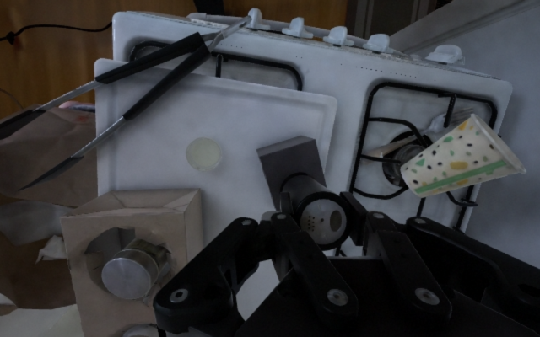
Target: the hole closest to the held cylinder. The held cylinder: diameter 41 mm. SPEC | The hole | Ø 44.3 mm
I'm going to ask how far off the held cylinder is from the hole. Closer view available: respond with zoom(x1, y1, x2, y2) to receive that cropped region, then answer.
zoom(220, 120, 380, 280)
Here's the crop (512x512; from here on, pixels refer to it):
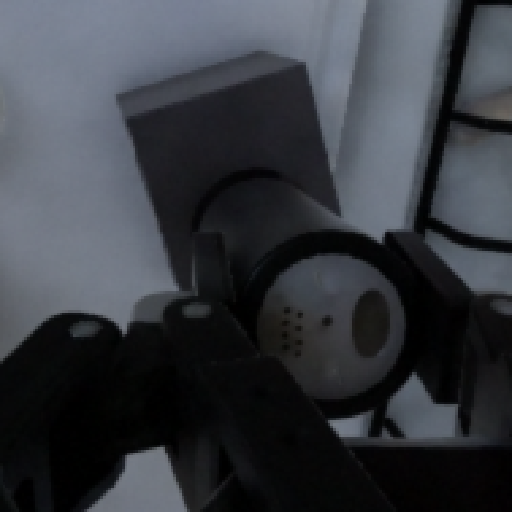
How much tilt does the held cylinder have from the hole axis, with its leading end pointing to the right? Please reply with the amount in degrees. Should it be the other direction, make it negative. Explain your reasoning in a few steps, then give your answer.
Leading end at (261, 240)
50 mm back along its center line: (288, 277)
If it were straight, that would be at (312, 306)
The difference has a component of 24.5 px to the left
At about 3.83 px/mm, that's 24.5 / 3.83 = 6.4 mm
Its tail end leans asin(6.4 / 50) = 7° that way, so its leading end points to the right
So: 7
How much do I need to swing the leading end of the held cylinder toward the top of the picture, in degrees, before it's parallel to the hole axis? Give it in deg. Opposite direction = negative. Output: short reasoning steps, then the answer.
Leading end at (261, 240)
50 mm back along its center line: (288, 277)
If it were straight, that would be at (312, 306)
The difference has a component of 28.1 px toward the top of the picture
At about 3.67 px/mm, that's 28.1 / 3.67 = 7.7 mm
Its tail end leans asin(7.7 / 50) = 9° that way, so its leading end points toward the bottom of the picture
So: 9
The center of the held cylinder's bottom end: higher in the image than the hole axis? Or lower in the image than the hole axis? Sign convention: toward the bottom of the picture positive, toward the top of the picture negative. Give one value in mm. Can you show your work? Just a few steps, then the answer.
Leading end at (261, 240), hole at (254, 230)
Gap along the axis ≈ 14.2 mm
Pushed straight in, it lands at (250, 226)
Its miss has a component of 4.2 px toward the top of the picture
Scale that way ≈ 2.75 px/mm
Offset = 4.2 / 2.75 = 1.5 mm
So: -1.5
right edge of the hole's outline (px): (316, 227)
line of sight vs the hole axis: 24 degrees
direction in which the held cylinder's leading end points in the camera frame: [0.01, -0.07, 1.00]
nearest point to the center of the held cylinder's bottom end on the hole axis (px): (265, 244)
